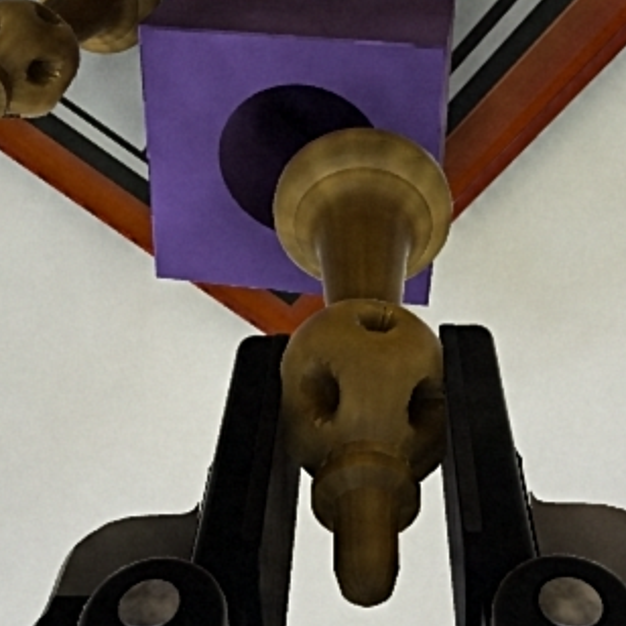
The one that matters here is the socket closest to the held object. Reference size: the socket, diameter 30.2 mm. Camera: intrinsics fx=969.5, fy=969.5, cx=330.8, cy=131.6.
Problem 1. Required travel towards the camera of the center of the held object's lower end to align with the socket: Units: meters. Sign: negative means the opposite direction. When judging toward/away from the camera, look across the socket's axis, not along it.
-0.0081
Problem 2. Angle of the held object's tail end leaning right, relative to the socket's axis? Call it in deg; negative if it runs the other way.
9
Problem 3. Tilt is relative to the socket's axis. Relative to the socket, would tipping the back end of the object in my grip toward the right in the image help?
No
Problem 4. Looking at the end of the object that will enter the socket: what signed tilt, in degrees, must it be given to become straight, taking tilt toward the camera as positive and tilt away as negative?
-2°
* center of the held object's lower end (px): (362, 200)
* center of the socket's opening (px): (301, 163)
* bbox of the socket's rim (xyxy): [218, 84, 386, 237]
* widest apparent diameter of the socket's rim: 170 px
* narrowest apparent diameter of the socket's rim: 149 px
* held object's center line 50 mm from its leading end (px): (364, 447)
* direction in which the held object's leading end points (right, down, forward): [0.02, -0.48, 0.87]
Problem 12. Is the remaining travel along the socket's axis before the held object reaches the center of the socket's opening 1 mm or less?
no
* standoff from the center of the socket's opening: 0.0194 m
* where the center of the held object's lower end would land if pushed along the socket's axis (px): (377, 146)
